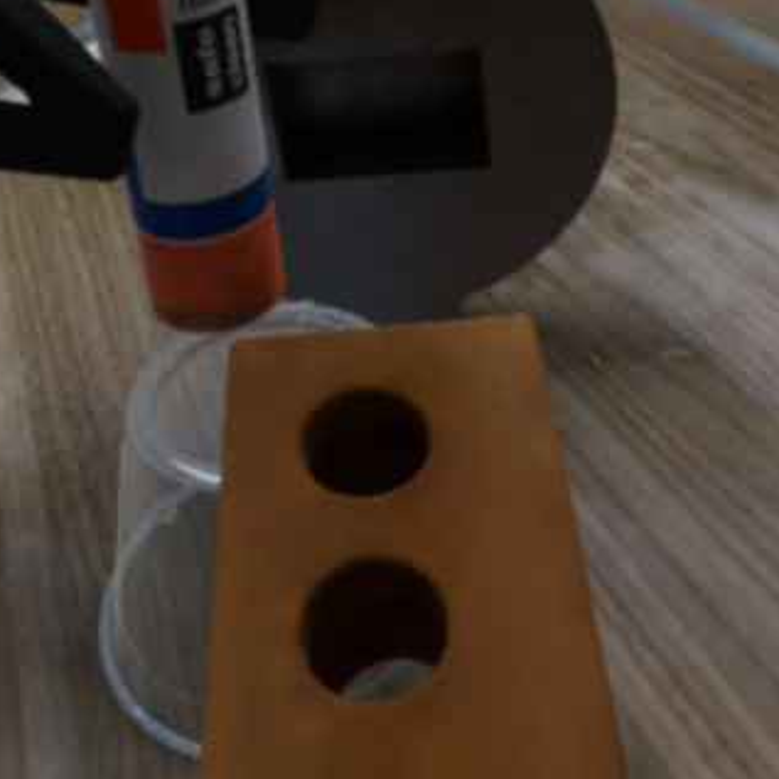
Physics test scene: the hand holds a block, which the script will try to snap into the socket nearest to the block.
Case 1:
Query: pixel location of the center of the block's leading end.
(392, 379)

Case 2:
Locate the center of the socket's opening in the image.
(380, 117)

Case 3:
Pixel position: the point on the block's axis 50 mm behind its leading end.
(411, 678)

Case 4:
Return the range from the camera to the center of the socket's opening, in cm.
28.9 cm

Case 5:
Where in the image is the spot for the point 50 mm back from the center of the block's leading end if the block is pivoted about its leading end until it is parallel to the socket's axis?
(405, 627)

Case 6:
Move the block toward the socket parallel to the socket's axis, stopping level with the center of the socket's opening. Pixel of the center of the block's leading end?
(378, 115)

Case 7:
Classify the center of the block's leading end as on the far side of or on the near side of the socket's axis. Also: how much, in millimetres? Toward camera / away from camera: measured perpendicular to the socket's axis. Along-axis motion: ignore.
Near side, 1 mm

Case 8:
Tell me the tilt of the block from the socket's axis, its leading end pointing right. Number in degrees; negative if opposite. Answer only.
0

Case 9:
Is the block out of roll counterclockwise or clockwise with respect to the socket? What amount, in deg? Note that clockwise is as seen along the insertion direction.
0°

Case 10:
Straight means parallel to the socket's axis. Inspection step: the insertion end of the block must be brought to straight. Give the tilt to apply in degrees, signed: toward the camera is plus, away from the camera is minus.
-14°

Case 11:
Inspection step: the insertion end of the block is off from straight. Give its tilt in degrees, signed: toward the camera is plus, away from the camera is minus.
14°

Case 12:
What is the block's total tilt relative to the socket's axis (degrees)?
14°
